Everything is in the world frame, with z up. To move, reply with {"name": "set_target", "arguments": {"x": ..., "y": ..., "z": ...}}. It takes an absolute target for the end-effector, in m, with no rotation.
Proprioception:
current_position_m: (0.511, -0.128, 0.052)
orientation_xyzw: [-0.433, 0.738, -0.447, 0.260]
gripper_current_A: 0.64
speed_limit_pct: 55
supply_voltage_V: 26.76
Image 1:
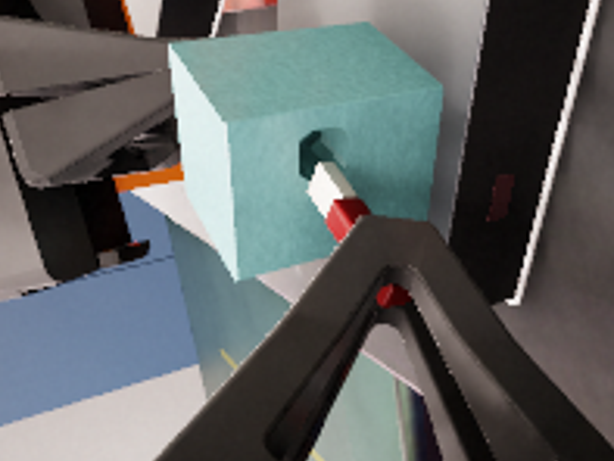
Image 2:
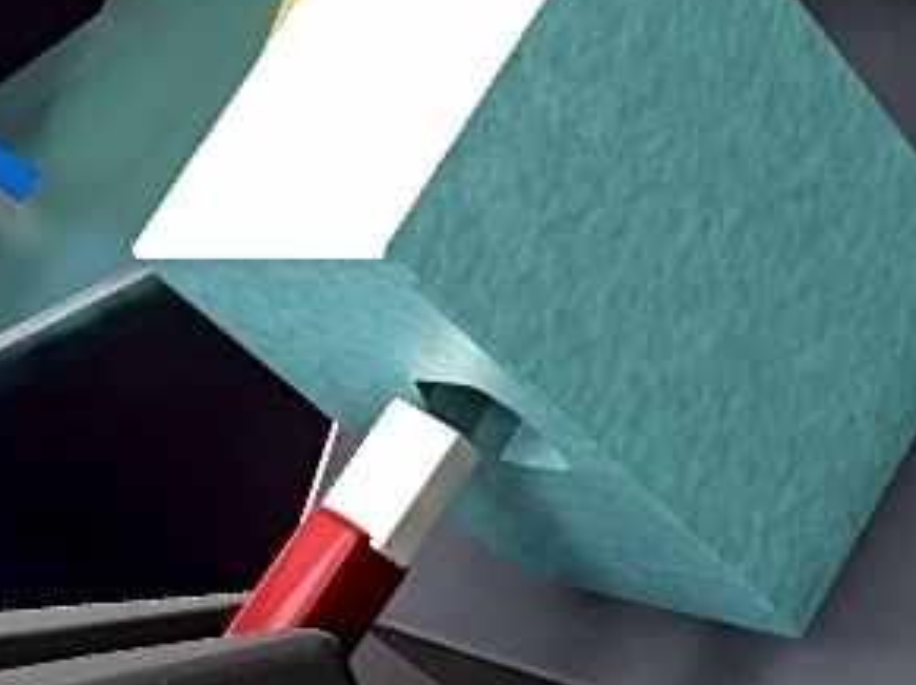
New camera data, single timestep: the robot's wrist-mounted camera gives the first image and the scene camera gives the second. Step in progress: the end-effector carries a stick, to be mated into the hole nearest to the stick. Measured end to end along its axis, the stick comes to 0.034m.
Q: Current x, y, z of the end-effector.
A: (0.511, -0.128, 0.052)
